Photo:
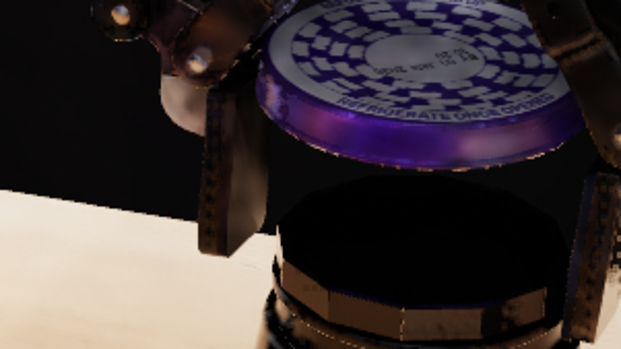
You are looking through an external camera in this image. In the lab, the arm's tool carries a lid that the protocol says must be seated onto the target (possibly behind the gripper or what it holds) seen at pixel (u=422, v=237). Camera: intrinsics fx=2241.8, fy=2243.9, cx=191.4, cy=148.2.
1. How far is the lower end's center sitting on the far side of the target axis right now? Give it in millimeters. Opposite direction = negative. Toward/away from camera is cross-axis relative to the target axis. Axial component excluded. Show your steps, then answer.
Lower end at (422, 94), target at (422, 237)
Gap along the axis ≈ 29.4 mm
Pushed straight on, it lands at (414, 224)
Its miss has a component of 12.8 px further from the camera
Scale that way ≈ 2.25 px/mm
Offset = 12.8 / 2.25 = 5.7 mm
Final answer: 5.7
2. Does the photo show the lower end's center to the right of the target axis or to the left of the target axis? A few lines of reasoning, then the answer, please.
Lower end at (422, 94), target at (422, 237)
Gap along the axis ≈ 29.4 mm
Pushed straight on, it lands at (414, 224)
Its miss has a component of 8.1 px to the left
Scale that way ≈ 4.9 px/mm
Offset = 8.1 / 4.9 = 1.7 mm
Final answer: Left
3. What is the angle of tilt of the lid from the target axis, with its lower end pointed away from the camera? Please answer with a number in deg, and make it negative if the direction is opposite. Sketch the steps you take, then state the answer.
Lower end at (422, 94)
10 mm back along its center line: (425, 49)
If it were straight, that would be at (424, 48)
The difference has a component of 0.4 px nearer to the camera
At about 1.96 px/mm, that's 0.4 / 1.96 = 0.2 mm
Its rear end leans asin(0.2 / 10) = 1° that way, so its lower end points further from the camera
Final answer: 1
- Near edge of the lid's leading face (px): (417, 170)
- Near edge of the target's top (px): (418, 309)
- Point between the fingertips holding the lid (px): (402, 316)
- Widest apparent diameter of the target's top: 291 px
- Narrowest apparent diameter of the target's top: 135 px
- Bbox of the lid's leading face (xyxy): [255, 27, 590, 171]
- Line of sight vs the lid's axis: 65 degrees
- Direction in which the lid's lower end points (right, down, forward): [-0.01, 0.89, 0.45]
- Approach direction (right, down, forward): [-0.01, 0.90, 0.43]
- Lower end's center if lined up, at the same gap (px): (429, 106)
